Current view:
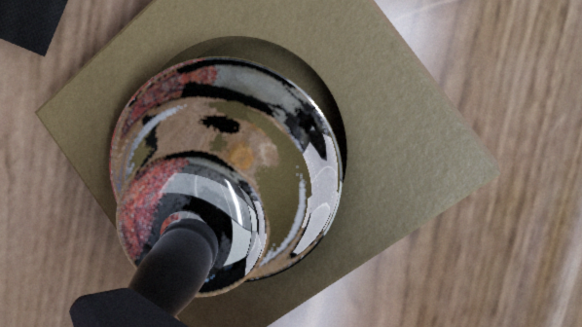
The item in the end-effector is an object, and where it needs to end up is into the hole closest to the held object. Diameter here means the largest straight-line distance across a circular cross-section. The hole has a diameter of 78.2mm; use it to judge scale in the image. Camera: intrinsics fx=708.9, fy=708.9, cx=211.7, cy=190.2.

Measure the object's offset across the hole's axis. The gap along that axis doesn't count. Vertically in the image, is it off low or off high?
Low
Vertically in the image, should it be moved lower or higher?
Higher
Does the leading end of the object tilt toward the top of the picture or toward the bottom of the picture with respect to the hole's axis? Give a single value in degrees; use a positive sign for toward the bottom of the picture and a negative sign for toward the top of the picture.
-13
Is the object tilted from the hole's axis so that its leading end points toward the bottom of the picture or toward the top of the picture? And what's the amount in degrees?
Up, 13°
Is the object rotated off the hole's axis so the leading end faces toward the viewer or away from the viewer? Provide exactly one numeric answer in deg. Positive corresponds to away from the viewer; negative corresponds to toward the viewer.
4
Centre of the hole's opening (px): (233, 152)
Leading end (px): (223, 173)
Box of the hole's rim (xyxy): [131, 36, 346, 262]
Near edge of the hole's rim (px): (340, 114)
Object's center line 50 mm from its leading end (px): (186, 235)
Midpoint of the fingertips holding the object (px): (73, 324)
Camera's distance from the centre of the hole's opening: 24.4 cm
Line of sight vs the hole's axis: 20°
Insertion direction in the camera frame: [0.35, -0.15, 0.93]
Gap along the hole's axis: 16 mm
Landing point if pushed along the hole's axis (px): (238, 168)
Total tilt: 14°
